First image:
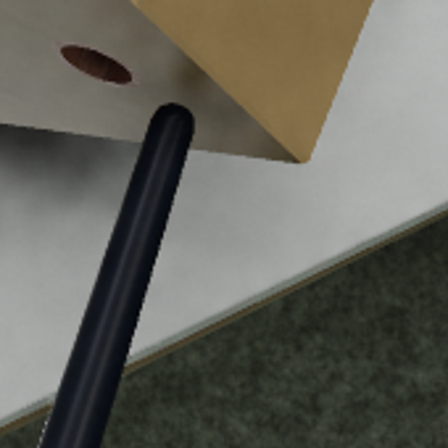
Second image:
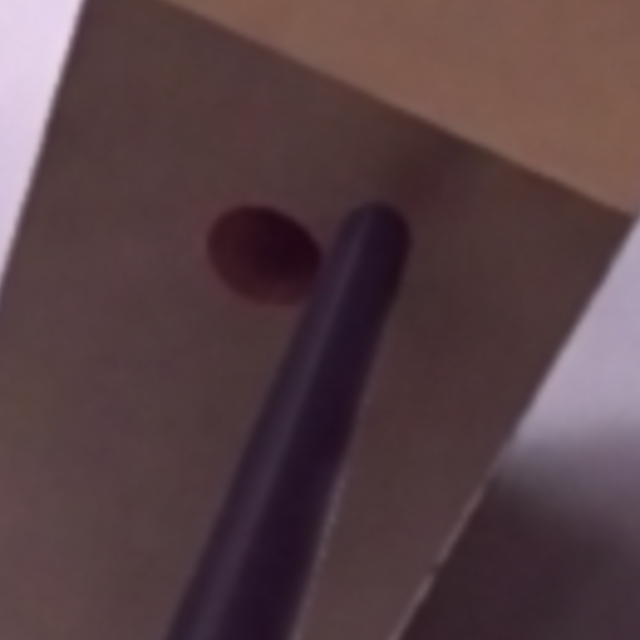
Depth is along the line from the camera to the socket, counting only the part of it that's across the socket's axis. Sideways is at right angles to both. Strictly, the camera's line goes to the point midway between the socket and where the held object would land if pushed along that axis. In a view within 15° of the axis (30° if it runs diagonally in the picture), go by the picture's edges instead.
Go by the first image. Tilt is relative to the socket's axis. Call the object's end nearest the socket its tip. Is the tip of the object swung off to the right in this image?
No.
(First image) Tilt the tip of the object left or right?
Right
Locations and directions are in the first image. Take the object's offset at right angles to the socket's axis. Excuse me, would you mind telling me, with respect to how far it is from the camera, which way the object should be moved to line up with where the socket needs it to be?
Farther from the camera
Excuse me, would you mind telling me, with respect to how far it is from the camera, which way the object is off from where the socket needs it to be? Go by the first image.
Too near the camera
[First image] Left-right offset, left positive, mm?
-9 mm
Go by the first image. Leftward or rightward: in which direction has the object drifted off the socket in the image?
Rightward
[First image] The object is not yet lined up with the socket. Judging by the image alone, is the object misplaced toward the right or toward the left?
Toward the right
